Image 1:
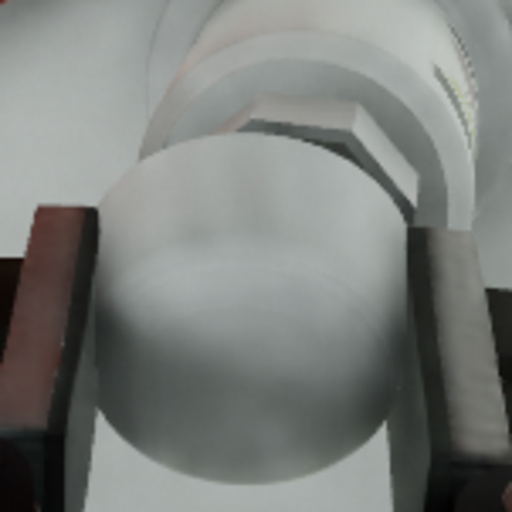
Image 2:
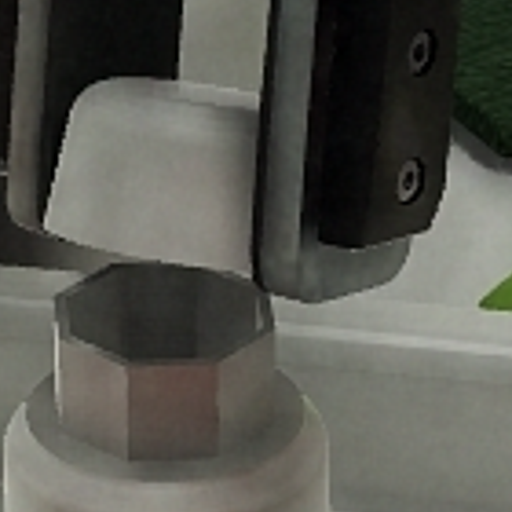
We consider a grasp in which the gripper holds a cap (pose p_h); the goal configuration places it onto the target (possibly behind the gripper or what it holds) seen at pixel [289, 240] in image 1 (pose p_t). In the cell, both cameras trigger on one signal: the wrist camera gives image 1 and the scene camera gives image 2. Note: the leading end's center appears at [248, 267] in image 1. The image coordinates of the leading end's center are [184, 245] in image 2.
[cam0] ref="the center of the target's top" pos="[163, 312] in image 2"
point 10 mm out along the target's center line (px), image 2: [162, 234]

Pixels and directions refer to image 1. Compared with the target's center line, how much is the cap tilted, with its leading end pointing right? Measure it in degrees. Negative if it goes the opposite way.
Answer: -10

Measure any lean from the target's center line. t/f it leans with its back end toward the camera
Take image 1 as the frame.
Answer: false

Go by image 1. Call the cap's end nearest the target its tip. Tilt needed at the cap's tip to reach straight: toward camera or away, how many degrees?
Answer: Away, 20°
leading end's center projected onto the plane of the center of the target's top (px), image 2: [185, 320]
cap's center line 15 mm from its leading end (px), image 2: [203, 114]
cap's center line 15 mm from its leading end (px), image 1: [243, 374]
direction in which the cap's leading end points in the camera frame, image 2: [-0.14, 0.98, 0.10]
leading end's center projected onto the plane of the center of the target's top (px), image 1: [258, 237]
